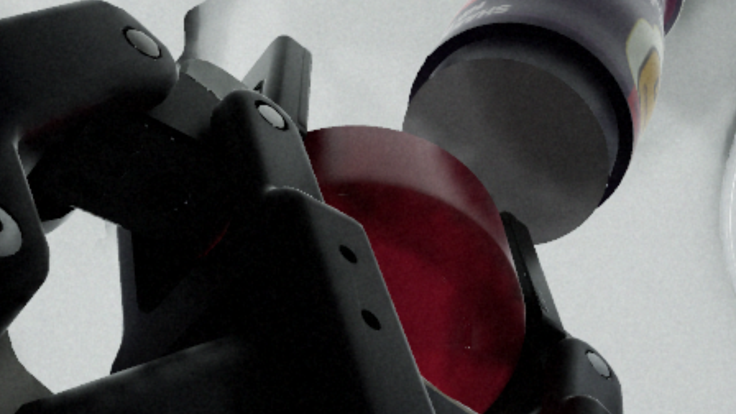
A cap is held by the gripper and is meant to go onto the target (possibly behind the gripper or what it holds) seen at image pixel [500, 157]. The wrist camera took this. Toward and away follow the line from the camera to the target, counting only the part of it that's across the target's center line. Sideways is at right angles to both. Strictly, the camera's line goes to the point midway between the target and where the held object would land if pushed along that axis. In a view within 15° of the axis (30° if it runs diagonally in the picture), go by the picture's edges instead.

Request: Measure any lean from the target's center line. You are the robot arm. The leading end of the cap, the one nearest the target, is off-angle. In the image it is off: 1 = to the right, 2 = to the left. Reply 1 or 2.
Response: 2
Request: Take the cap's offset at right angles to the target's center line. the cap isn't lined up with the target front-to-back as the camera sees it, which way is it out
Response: back, away from the camera
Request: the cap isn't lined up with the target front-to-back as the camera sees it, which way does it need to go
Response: forward, toward the camera
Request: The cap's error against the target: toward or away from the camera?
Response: Away
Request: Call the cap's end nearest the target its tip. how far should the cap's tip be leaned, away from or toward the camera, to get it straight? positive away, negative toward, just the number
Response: -15°
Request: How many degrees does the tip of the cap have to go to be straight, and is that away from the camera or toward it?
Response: 15°, toward the camera
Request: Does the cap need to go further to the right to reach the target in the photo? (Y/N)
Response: Y
